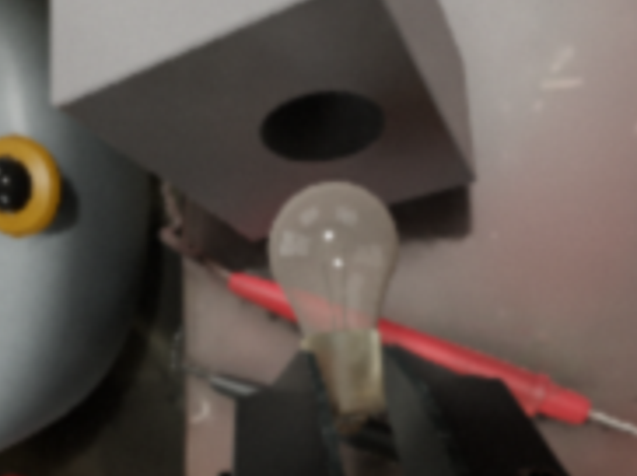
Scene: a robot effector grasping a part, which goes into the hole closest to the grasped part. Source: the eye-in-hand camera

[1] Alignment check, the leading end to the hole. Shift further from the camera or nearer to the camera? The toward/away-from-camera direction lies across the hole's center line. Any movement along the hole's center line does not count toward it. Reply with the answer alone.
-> further
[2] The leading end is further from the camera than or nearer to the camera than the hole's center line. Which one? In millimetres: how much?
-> 5.0 mm nearer
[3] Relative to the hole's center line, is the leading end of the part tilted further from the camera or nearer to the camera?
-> nearer
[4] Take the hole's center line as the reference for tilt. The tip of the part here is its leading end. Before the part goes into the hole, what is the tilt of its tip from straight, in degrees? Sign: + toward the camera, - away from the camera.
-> +8°
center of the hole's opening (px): (322, 129)
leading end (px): (327, 186)
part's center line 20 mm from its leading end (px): (336, 287)
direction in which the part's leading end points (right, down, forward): [-0.09, -1.00, 0.03]
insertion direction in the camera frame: [-0.05, -0.99, 0.16]
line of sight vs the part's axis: 71 degrees
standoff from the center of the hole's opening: 15.0 mm
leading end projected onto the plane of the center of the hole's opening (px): (321, 115)
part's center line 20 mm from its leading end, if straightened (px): (334, 284)
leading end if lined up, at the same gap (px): (327, 197)
